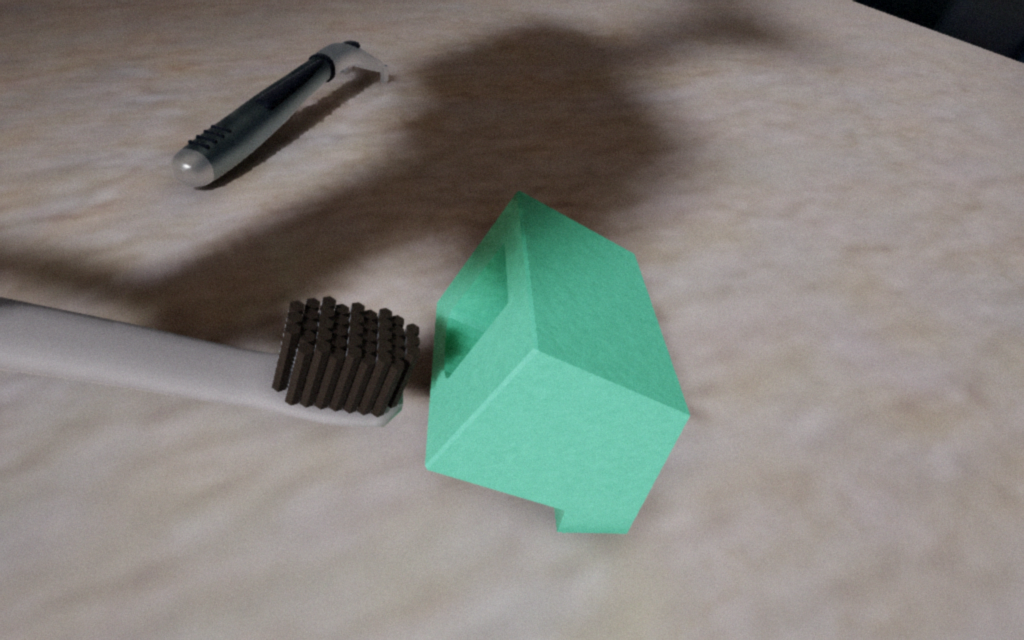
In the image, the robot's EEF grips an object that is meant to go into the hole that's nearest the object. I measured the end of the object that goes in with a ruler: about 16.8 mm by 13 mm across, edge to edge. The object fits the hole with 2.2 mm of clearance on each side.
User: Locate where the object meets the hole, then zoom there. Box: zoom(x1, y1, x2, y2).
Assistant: zoom(0, 10, 630, 640)
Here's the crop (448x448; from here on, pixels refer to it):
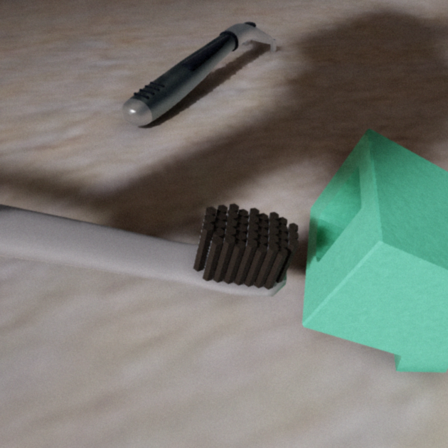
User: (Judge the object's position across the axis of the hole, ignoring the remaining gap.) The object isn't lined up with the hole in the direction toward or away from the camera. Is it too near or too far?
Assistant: Too near
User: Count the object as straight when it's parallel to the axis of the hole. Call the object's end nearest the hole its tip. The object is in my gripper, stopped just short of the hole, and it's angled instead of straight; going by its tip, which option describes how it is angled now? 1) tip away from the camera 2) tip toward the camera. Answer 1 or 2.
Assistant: 2
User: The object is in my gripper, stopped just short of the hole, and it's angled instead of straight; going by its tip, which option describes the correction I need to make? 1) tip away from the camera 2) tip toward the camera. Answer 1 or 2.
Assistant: 1
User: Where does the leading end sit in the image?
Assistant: (293, 260)
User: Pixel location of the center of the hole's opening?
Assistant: (336, 214)
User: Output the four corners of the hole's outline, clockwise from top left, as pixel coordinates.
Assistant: (358, 163), (361, 209), (315, 266), (317, 218)
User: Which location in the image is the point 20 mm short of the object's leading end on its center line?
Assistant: (202, 244)
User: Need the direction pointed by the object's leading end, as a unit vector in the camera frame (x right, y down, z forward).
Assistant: [0.91, 0.20, 0.37]
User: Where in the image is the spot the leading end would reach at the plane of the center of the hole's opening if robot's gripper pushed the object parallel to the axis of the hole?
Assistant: (318, 269)
